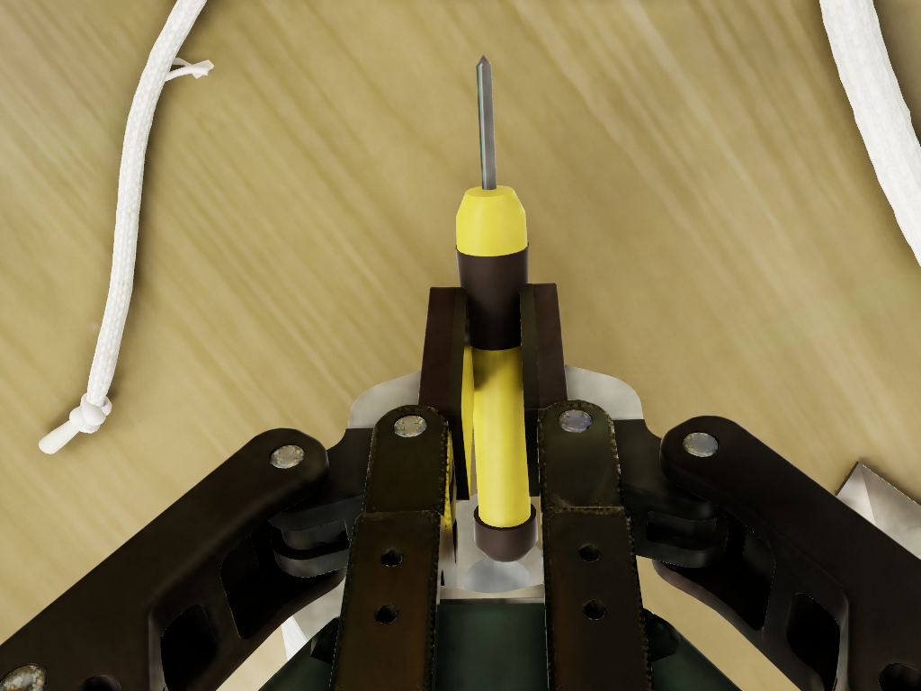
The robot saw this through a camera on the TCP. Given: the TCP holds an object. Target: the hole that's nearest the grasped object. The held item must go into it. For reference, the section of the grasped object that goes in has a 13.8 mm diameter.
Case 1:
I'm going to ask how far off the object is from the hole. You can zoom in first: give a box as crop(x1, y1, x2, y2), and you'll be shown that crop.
crop(390, 340, 740, 690)
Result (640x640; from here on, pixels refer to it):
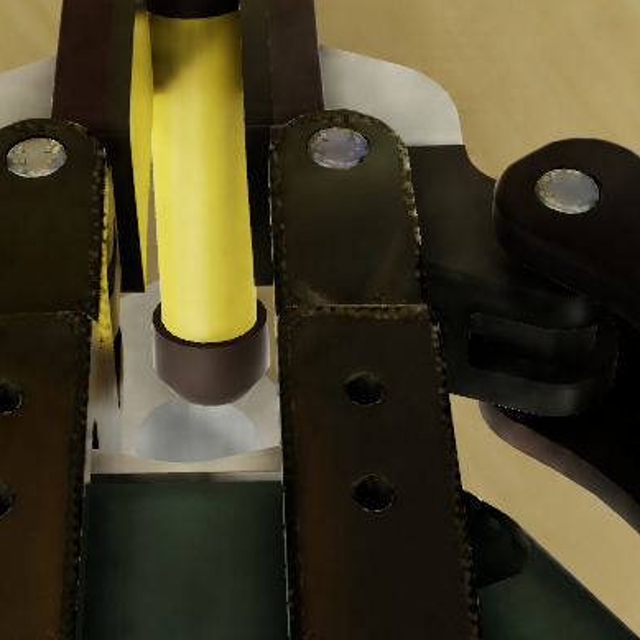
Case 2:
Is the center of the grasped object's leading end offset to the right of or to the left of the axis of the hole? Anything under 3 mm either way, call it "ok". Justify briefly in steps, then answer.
Leading end at (212, 381), hole at (197, 445)
Gap along the axis ≈ 9.3 mm
Pushed straight in, it lands at (210, 431)
Its miss has a component of 12.4 px right
Scale that way ≈ 8.2 px/mm
Offset = 12.4 / 8.2 = 1.5 mm
So: ok
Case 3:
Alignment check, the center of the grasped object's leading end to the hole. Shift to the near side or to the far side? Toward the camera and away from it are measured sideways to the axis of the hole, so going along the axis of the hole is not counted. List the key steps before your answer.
Leading end at (212, 381), hole at (197, 445)
Gap along the axis ≈ 9.3 mm
Pushed straight in, it lands at (210, 431)
Its miss has a component of 14.3 px to the far side
Scale that way ≈ 6.61 px/mm
Offset = 14.3 / 6.61 = 2.2 mm
So: Near side
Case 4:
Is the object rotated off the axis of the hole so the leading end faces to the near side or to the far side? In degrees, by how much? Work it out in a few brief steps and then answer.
If it were straight, the object would be seen about 40° from end-on
It's seen about 56° from end-on
Its tail end leans 56 - 40 = 16° to the far side, so its leading end points to the near side
So: 16 degrees to the near side
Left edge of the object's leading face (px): (162, 382)
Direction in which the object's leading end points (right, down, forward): [0.06, 0.92, 0.38]
